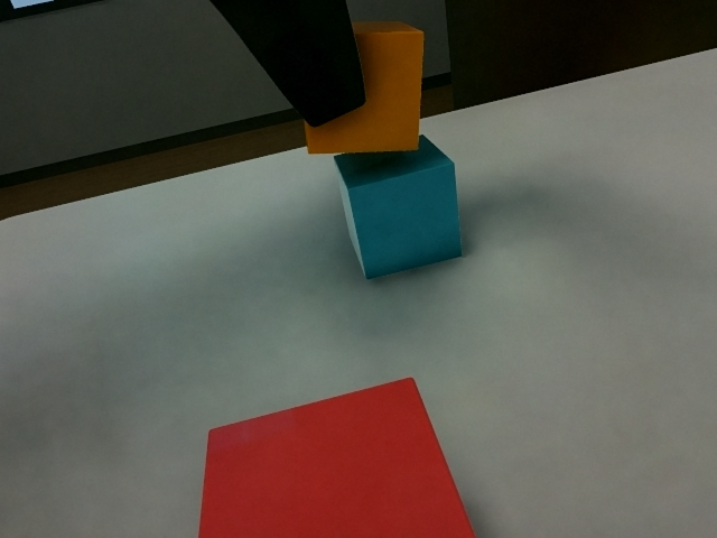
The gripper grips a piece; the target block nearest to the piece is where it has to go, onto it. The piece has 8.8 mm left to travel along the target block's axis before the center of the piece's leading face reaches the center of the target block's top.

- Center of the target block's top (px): (388, 158)
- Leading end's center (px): (357, 137)
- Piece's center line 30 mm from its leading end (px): (356, 56)
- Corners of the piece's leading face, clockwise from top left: (304, 126), (398, 123), (418, 150), (307, 155)
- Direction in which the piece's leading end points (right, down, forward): [0.00, 0.87, 0.50]
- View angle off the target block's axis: 70.6 degrees
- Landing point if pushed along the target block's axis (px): (361, 158)

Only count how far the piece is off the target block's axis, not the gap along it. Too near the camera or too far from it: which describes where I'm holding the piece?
Too far from it.

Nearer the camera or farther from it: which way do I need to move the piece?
Nearer the camera.

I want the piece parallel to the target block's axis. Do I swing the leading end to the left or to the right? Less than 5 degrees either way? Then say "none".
Right

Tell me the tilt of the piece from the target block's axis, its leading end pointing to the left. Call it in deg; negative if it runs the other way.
10.1

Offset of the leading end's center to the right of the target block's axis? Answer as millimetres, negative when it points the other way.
-10.9

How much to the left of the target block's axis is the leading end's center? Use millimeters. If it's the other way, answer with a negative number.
10.9

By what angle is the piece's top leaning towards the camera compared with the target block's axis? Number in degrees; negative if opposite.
-1.0

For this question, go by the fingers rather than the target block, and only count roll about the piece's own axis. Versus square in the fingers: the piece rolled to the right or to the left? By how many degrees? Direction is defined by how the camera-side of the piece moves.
Right, 2.7 degrees

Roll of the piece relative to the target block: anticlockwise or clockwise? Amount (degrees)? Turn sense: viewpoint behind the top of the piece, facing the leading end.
Clockwise, 3.3 degrees

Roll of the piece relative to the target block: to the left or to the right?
Left

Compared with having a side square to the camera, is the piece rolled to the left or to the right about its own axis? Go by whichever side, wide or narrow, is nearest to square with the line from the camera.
Right
